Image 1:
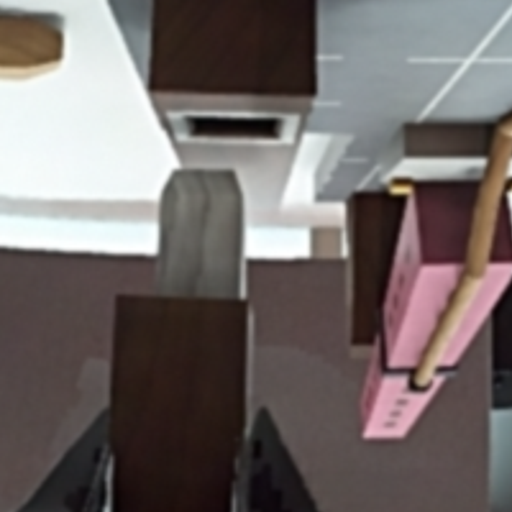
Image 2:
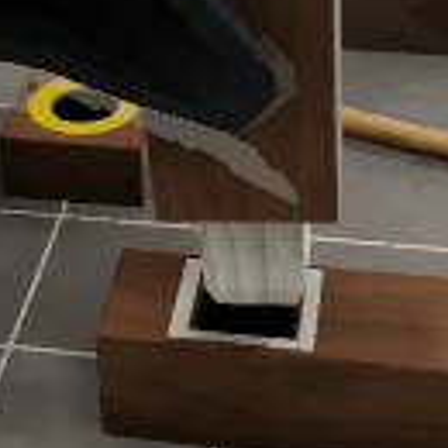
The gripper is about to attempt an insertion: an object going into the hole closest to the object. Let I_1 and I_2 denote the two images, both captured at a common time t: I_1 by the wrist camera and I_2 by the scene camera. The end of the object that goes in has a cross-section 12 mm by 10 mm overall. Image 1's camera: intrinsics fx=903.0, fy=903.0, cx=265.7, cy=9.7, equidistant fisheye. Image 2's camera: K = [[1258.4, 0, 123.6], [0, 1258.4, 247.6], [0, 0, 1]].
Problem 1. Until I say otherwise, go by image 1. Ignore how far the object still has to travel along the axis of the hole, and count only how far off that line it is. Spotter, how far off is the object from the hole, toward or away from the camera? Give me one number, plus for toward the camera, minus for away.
-2.0 mm

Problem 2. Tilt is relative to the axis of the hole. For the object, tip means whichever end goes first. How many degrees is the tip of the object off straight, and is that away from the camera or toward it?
4°, away from the camera

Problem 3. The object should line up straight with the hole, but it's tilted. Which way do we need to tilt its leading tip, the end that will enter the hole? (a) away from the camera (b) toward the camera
b

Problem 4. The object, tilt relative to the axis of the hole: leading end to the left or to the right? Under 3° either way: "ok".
ok

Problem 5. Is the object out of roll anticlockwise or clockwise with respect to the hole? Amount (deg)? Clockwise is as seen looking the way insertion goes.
anticlockwise, 2°

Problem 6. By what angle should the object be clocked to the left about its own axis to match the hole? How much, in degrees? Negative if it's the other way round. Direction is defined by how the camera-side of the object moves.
-2

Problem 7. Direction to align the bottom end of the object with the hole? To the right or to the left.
right
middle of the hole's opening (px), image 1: [234, 128]
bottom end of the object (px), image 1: [206, 178]
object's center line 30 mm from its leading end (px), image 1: [198, 418]
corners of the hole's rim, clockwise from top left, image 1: [185, 116], [281, 118], [277, 140], [191, 138]
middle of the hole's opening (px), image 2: [247, 302]
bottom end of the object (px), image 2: [259, 284]
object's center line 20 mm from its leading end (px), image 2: [250, 148]
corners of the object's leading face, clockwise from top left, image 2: [220, 261], [305, 262], [301, 307], [213, 306]
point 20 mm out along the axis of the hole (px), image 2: [250, 173]
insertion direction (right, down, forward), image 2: [0.04, 0.79, 0.62]
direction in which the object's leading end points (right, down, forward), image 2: [0.12, 0.79, 0.61]
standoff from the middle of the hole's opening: 6.0 mm
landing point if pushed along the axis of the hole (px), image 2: [258, 321]
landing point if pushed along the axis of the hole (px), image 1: [207, 131]
